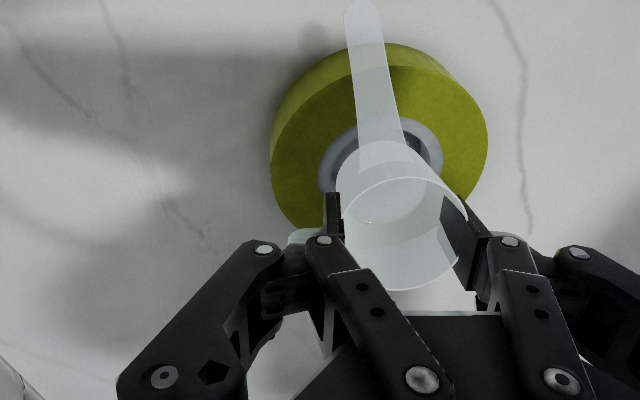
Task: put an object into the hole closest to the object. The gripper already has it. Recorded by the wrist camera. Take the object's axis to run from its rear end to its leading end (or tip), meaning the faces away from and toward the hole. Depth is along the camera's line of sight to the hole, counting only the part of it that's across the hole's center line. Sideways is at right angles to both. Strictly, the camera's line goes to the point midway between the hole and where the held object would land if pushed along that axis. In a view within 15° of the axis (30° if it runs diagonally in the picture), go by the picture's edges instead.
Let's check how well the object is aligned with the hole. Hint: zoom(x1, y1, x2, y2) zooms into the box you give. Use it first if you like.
zoom(230, 20, 500, 290)
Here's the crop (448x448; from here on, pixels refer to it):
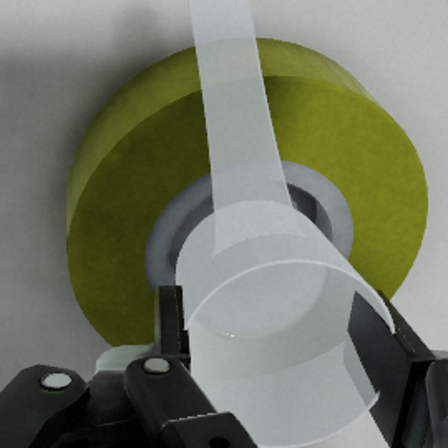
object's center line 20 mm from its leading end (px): [263, 303]
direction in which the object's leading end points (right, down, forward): [-0.01, -0.43, 0.90]
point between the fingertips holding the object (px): [262, 316]
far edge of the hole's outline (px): [271, 312]
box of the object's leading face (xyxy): [175, 198, 328, 339]
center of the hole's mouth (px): [249, 255]
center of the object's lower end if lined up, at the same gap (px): [255, 271]
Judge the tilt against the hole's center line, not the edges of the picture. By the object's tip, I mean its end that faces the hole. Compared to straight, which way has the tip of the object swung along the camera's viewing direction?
Away from the camera
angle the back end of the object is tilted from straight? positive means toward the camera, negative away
+14.9°
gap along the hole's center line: 8 mm
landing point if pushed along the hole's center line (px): [245, 256]
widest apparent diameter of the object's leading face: 155 px
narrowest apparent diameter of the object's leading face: 138 px
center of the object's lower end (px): [251, 272]
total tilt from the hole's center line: 14.9°
